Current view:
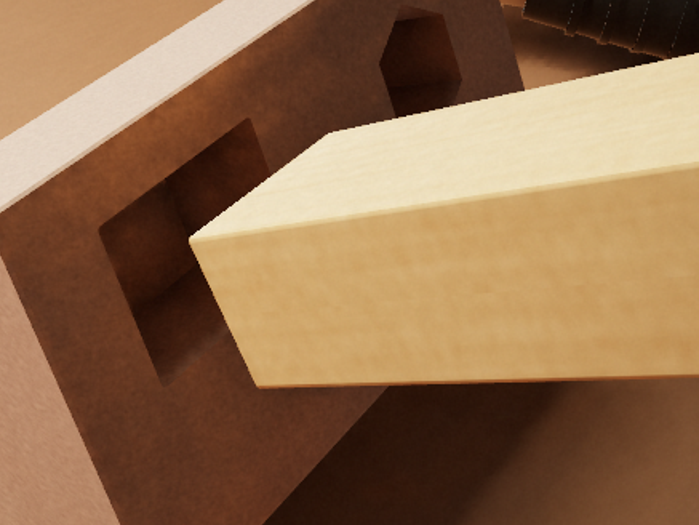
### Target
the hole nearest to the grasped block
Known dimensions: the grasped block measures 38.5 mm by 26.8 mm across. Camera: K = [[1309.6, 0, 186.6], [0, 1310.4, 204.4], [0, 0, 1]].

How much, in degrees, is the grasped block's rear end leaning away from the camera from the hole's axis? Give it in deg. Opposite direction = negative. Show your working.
Leading end at (293, 255)
50 mm back along its center line: (562, 221)
If it were straight, that would be at (578, 257)
The difference has a component of 12.9 px towards the camera
At about 3.62 px/mm, that's 12.9 / 3.62 = 3.6 mm
Its rear end leans asin(3.6 / 50) = 4° that way, so its leading end points away from the camera
Answer: -4

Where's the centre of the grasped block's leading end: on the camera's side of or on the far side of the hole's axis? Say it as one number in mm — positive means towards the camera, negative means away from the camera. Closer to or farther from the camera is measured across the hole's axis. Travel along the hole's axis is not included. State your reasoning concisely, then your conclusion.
Leading end at (293, 255), hole at (208, 247)
Gap along the axis ≈ 24.2 mm
Pushed straight in, it lands at (187, 254)
Its miss has a component of 21.0 px towards the camera
Scale that way ≈ 3.91 px/mm
Offset = 21.0 / 3.91 = 5.4 mm
Answer: 5.4

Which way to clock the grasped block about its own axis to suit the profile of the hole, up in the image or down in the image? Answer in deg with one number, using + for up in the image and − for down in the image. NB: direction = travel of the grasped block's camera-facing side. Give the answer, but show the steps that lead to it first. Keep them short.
Across its leading end, its midline runs from (260, 182) to (325, 326)
Matched to the hole, that would run from (259, 183) to (326, 326)
So it's rolled about 1° up in the image
Answer: -1

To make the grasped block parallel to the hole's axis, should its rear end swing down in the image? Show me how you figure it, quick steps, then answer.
Leading end at (293, 255)
50 mm back along its center line: (562, 221)
If it were straight, that would be at (578, 257)
The difference has a component of 35.9 px up in the image
At about 7.41 px/mm, that's 35.9 / 7.41 = 4.8 mm
Its rear end leans asin(4.8 / 50) = 6° that way, so its leading end points down in the image
Answer: Yes

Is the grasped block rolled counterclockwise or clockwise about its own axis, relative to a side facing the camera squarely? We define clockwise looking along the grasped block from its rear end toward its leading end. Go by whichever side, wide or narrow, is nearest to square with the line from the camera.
Counterclockwise
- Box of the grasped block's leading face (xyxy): [185, 132, 387, 390]
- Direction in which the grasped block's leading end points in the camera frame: [-0.66, 0.12, 0.74]
